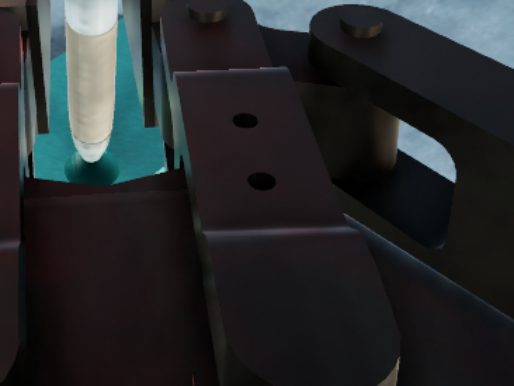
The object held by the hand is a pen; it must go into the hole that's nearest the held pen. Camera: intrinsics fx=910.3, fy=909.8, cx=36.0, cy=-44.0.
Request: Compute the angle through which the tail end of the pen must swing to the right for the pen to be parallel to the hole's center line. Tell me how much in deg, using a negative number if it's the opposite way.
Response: -2

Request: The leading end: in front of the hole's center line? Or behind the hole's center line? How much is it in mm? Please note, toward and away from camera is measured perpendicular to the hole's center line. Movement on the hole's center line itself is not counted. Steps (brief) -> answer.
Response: Leading end at (91, 154), hole at (92, 168)
Gap along the axis ≈ 1.8 mm
Pushed straight in, it lands at (91, 159)
Its miss has a component of 8.7 px away from the viewer
Scale that way ≈ 3.07 px/mm
Offset = 8.7 / 3.07 = 2.8 mm
So: 2.8 mm behind

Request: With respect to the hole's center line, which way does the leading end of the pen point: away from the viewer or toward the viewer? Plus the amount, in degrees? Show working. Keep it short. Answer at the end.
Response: If it were straight, the pen would be seen about 45° from end-on
It's seen about 29° from end-on
Its tail end leans 45 - 29 = 16° toward the viewer, so its leading end points away from the viewer
So: 16° away

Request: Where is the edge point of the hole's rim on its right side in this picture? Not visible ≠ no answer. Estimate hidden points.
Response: (120, 166)

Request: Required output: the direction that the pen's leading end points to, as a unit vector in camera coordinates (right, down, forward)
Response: [0.04, 0.65, 0.76]

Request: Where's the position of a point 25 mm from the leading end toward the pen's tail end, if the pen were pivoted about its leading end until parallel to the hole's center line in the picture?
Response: (85, 73)
